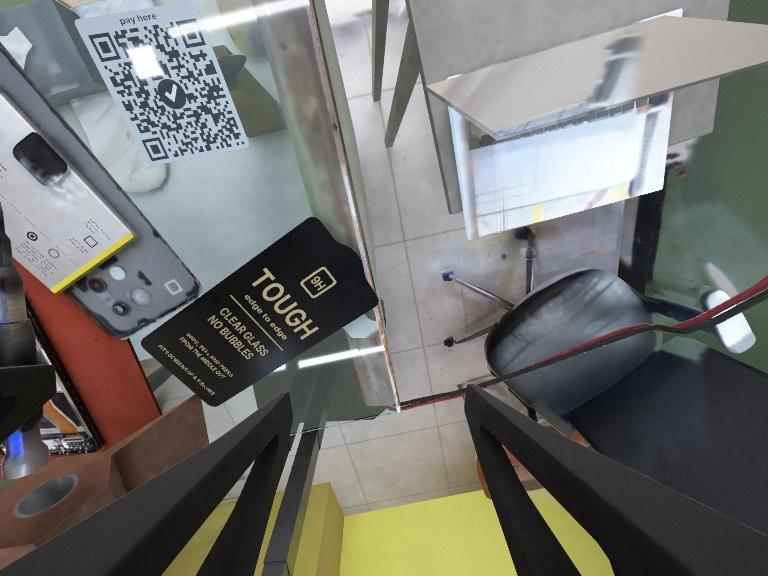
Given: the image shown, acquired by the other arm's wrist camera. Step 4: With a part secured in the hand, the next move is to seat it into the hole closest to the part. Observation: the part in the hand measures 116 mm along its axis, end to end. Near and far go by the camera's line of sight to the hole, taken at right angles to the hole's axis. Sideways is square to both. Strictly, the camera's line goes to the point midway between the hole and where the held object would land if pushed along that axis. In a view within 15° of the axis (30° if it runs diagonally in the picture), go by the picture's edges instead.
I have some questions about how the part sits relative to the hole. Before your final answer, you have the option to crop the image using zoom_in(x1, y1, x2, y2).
zoom_in(0, 400, 160, 560)
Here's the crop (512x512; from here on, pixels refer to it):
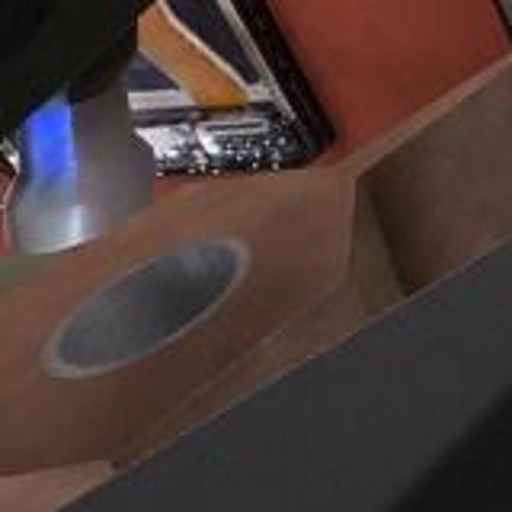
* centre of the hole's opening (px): (152, 302)
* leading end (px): (86, 217)
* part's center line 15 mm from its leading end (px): (75, 120)
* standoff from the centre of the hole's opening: 21.1 mm
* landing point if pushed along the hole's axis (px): (139, 319)
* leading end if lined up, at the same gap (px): (101, 201)
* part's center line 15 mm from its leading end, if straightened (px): (43, 137)
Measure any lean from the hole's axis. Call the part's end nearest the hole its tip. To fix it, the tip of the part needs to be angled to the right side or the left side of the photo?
It needs to be angled to the right side.
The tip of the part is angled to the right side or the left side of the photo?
It is angled to the left side.
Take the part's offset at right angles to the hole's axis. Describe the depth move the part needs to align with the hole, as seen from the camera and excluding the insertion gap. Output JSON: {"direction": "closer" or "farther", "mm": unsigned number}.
{"direction": "farther", "mm": 1.7}
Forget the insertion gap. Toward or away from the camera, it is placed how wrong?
Too much toward the camera
